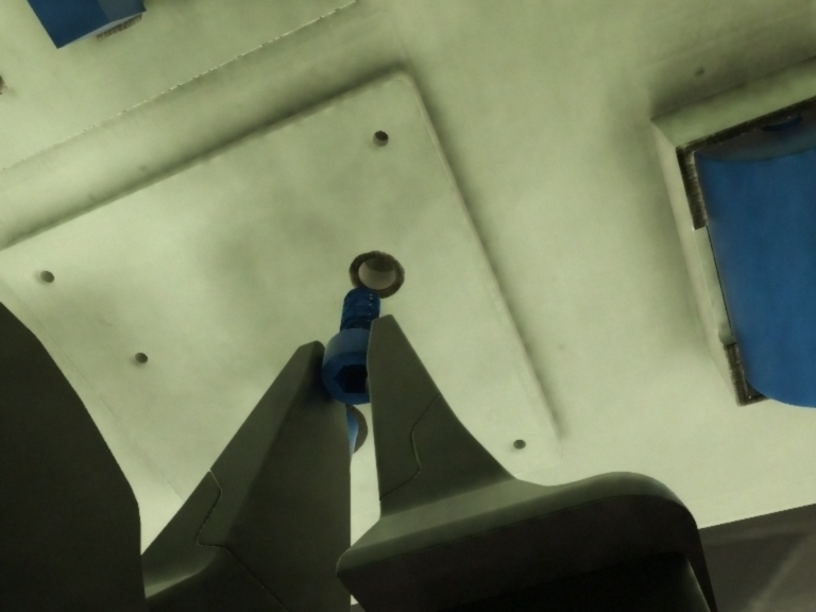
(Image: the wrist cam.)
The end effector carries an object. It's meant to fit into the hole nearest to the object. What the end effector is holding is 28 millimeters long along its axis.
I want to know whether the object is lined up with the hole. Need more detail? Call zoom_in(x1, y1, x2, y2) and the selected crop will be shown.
zoom_in(300, 220, 470, 390)
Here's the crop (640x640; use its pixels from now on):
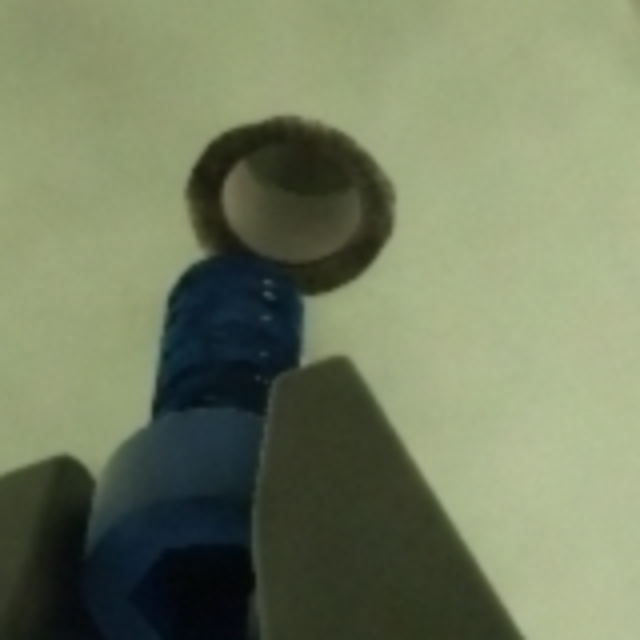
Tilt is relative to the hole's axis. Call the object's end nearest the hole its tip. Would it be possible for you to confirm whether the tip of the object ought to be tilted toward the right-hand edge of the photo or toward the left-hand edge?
It ought to be tilted toward the right-hand edge.
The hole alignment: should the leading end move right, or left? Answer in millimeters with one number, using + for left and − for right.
-1.8
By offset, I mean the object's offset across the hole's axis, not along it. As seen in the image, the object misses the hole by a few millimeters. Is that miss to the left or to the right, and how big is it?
To the left, 1.8 mm
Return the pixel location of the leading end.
x=235, y=307
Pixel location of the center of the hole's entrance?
x=290, y=207
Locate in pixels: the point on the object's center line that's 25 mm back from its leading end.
x=210, y=565
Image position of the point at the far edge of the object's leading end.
x=222, y=364
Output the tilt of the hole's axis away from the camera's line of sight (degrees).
29 degrees
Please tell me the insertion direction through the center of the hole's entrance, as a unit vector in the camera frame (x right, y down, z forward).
[0.07, -0.51, 0.86]
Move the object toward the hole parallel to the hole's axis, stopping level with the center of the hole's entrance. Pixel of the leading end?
x=262, y=202
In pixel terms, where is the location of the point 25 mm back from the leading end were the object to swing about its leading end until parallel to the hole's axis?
x=170, y=562
